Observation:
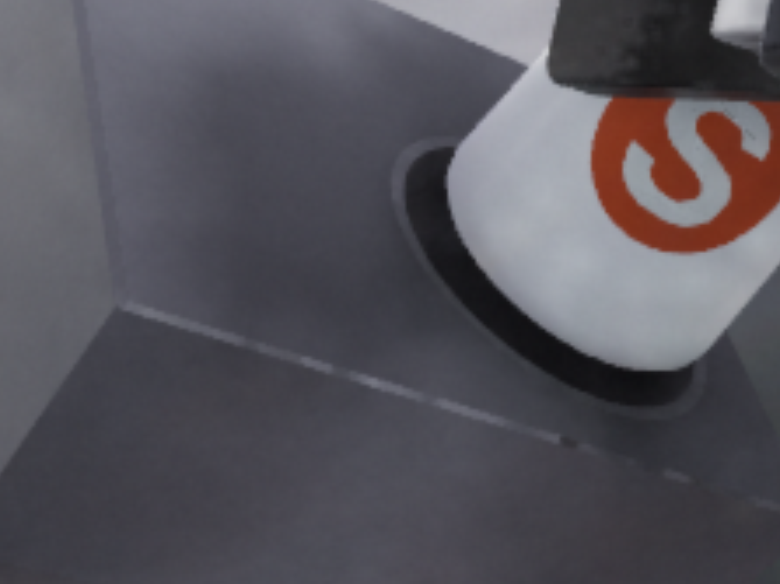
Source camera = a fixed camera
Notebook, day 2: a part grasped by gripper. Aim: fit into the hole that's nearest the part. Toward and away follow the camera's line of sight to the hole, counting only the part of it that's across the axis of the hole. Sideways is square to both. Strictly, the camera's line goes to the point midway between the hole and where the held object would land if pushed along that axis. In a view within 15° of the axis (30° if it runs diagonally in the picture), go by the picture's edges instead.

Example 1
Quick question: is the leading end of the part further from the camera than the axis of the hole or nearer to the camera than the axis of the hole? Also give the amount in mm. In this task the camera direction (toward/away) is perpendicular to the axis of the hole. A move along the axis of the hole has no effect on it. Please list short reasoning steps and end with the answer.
Leading end at (564, 266), hole at (551, 271)
Gap along the axis ≈ 0.6 mm
Pushed straight in, it lands at (561, 270)
Its miss has a component of 6.6 px further from the camera
Scale that way ≈ 4.0 px/mm
Offset = 6.6 / 4.0 = 1.6 mm
Answer: 1.6 mm further
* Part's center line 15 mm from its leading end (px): (649, 169)
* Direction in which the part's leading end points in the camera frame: [-0.50, 0.67, 0.55]
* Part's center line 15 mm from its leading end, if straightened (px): (650, 170)
